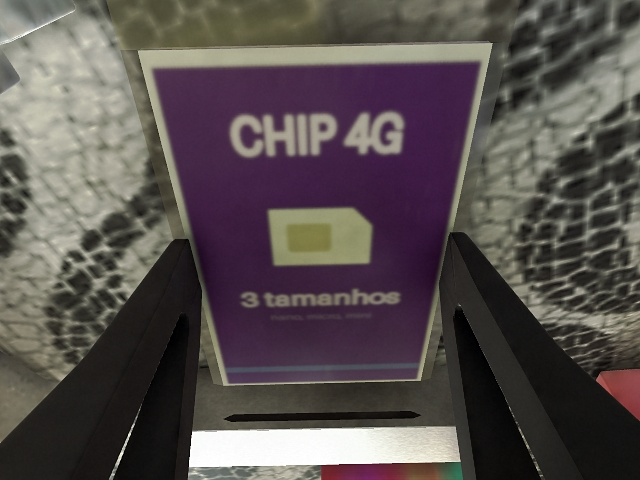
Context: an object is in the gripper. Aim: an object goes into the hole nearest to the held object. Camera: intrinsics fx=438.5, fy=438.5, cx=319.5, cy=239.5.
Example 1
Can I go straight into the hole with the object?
Yes. It's lined up and straight, so guide it straight in.
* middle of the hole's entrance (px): (322, 416)
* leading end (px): (322, 380)
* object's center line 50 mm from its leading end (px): (319, 245)
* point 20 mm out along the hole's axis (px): (321, 380)
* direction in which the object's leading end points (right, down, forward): [0.01, 0.79, 0.61]
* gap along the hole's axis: 20.3 mm
